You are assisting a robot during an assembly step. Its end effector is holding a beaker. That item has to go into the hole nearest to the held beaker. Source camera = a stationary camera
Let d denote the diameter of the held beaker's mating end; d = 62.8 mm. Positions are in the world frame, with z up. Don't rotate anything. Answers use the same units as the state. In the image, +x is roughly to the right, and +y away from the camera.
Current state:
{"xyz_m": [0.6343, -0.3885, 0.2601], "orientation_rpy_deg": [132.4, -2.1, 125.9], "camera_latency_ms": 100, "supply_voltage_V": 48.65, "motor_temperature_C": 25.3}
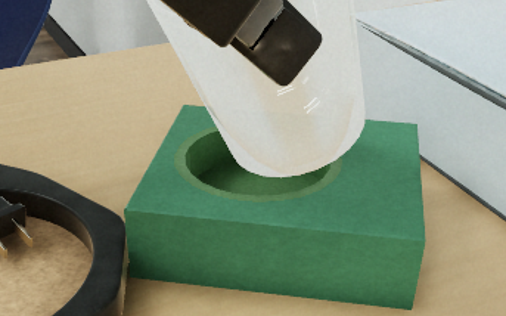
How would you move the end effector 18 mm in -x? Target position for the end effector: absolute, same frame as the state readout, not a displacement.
[0.6163, -0.3885, 0.2601]
